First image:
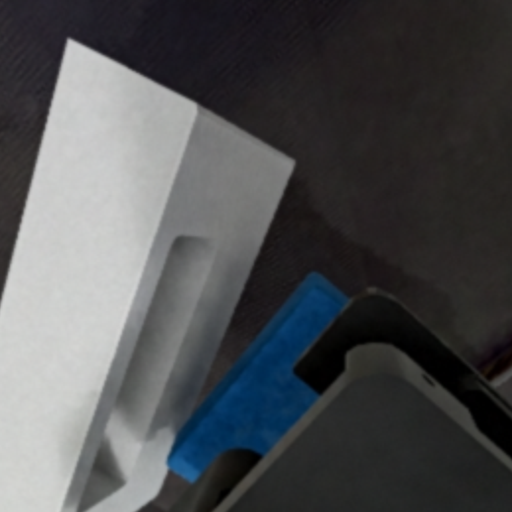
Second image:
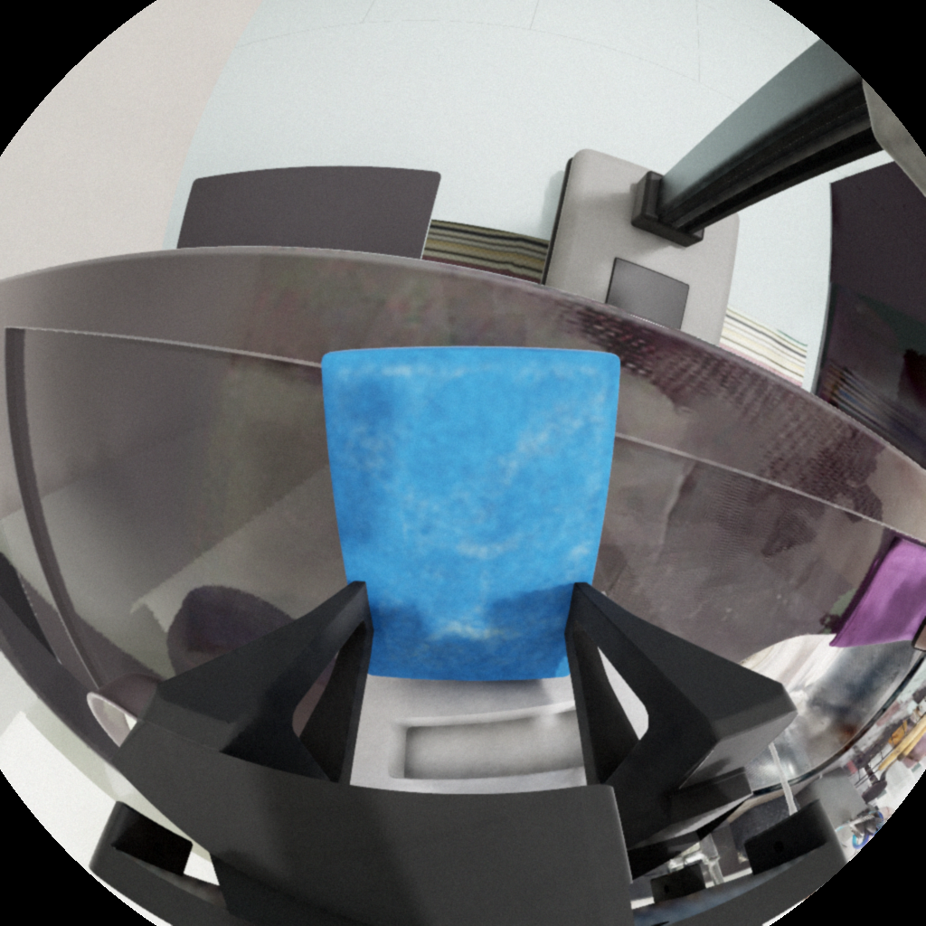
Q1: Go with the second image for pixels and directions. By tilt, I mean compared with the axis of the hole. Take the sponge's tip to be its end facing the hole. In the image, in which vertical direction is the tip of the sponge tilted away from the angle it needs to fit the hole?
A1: Down
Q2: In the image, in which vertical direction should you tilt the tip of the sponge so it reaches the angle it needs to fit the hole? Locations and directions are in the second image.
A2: Up
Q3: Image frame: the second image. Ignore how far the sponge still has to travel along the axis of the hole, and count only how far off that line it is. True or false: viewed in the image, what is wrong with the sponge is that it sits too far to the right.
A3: False
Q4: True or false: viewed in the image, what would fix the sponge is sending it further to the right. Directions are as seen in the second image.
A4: True
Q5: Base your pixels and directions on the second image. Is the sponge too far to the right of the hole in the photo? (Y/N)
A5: N
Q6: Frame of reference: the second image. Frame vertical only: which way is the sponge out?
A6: Toward the top
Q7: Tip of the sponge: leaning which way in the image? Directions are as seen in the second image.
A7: Left
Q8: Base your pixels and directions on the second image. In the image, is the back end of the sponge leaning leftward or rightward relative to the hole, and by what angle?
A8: Rightward, 15°
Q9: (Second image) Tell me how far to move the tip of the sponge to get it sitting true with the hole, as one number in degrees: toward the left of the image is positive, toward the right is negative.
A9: -15°
